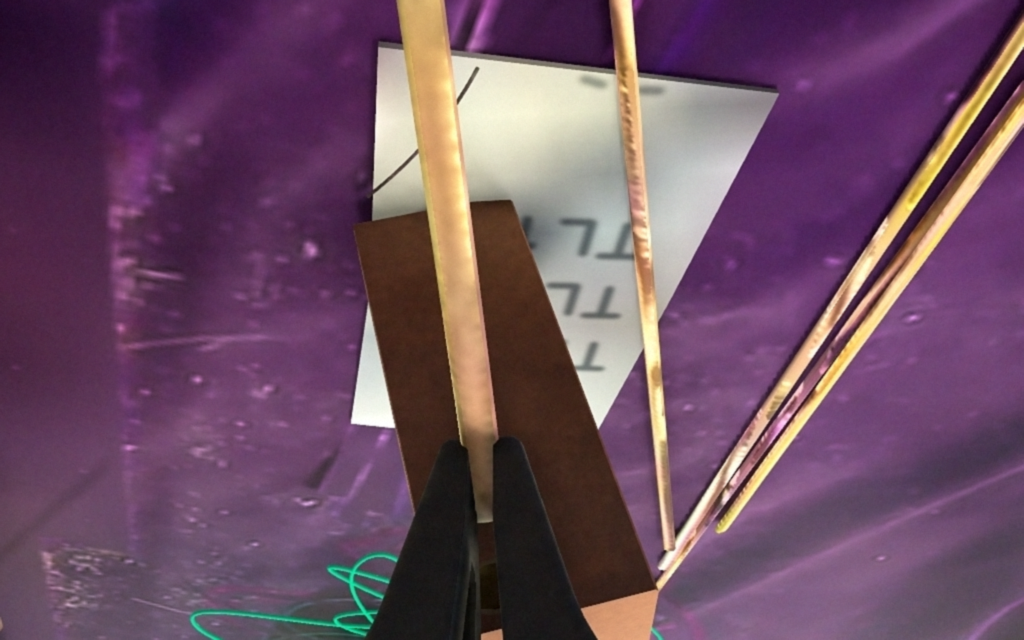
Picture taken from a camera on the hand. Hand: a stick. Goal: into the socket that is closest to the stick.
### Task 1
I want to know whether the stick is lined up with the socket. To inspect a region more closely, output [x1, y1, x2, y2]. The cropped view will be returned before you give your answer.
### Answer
[330, 310, 660, 640]
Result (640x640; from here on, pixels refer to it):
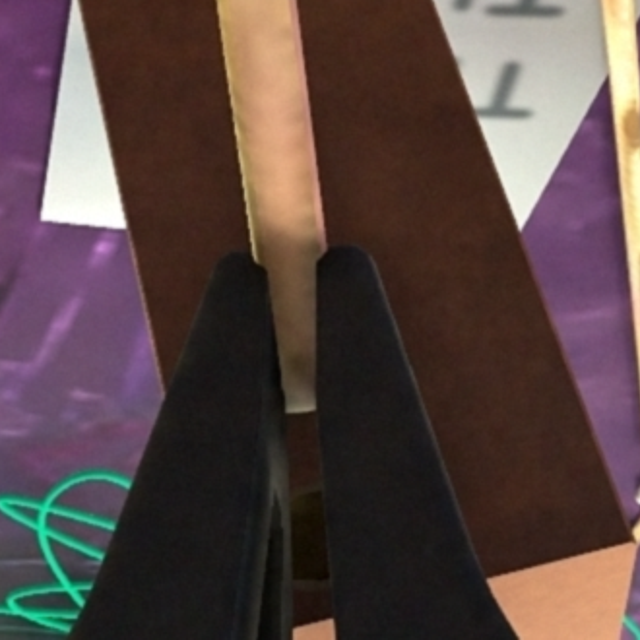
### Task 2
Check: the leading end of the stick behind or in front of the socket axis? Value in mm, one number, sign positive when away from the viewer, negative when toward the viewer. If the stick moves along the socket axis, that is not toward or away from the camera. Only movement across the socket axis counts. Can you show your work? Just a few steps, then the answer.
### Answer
Leading end at [309, 394], socket at [321, 534]
Gap along the axis ≈ 17.9 mm
Pushed straight in, it lands at [319, 508]
Its miss has a component of 25.8 px away from the viewer
Scale that way ≈ 11.85 px/mm
Offset = 25.8 / 11.85 = 2.2 mm
So: 2.2
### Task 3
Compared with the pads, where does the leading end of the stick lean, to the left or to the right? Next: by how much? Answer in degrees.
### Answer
0°
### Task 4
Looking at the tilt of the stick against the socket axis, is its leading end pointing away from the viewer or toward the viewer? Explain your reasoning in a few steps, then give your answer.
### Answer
Leading end at [309, 394]
30 mm back along its center line: [273, 124]
If it were straight, that would be at [287, 143]
The difference has a component of 20.8 px away from the viewer
At about 13.27 px/mm, that's 20.8 / 13.27 = 1.6 mm
Its back end leans asin(1.6 / 30) = 3° that way, so its leading end points toward the viewer
So: Toward
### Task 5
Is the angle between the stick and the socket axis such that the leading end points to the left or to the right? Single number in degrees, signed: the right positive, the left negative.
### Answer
2
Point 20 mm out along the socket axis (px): [309, 407]
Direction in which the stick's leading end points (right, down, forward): [0.06, 0.68, 0.73]
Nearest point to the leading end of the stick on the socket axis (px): [311, 421]
